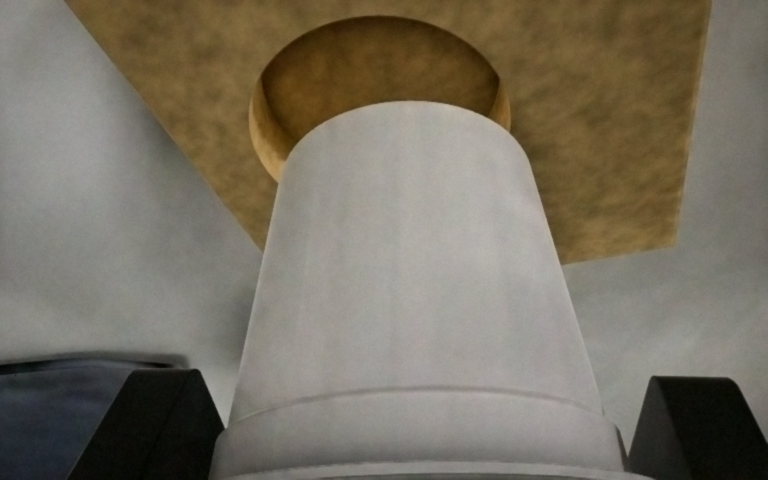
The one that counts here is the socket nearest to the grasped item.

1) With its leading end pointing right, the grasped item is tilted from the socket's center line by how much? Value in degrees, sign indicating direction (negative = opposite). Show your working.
Leading end at (404, 190)
30 mm back along its center line: (412, 385)
If it were straight, that would be at (409, 375)
The difference has a component of 3.4 px right
At about 8.45 px/mm, that's 3.4 / 8.45 = 0.4 mm
Its tail end leans asin(0.4 / 30) = 1° that way, so its leading end points left
Answer: -1
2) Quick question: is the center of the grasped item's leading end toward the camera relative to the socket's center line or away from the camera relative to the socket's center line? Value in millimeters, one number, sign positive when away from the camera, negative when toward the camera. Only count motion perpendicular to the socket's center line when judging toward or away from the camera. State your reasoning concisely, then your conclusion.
Leading end at (404, 190), socket at (379, 137)
Gap along the axis ≈ 15.9 mm
Pushed straight in, it lands at (402, 122)
Its miss has a component of 14.7 px toward the camera
Scale that way ≈ 4.59 px/mm
Offset = 14.7 / 4.59 = 3.2 mm
Answer: -3.2
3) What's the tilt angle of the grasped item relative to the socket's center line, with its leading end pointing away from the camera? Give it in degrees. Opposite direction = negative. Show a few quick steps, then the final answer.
If it were straight, the grasped item would be seen about 46° from end-on
It's seen about 52° from end-on
Its tail end leans 52 - 46 = 6° away from the camera, so its leading end points toward the camera
Answer: -6
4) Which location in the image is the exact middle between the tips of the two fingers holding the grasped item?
(419, 411)
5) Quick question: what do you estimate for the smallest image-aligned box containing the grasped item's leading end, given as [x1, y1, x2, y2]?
[280, 95, 530, 255]
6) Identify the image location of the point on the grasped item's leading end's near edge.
(407, 95)
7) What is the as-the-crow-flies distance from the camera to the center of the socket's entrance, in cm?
9.7 cm
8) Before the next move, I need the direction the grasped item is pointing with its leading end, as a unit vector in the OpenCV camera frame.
[-0.01, -0.83, 0.55]
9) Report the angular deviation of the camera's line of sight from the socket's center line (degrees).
40 degrees
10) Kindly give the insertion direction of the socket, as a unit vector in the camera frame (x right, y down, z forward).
[0.00, -0.78, 0.63]
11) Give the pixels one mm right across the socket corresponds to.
5.8
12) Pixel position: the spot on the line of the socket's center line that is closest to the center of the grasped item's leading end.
(378, 204)
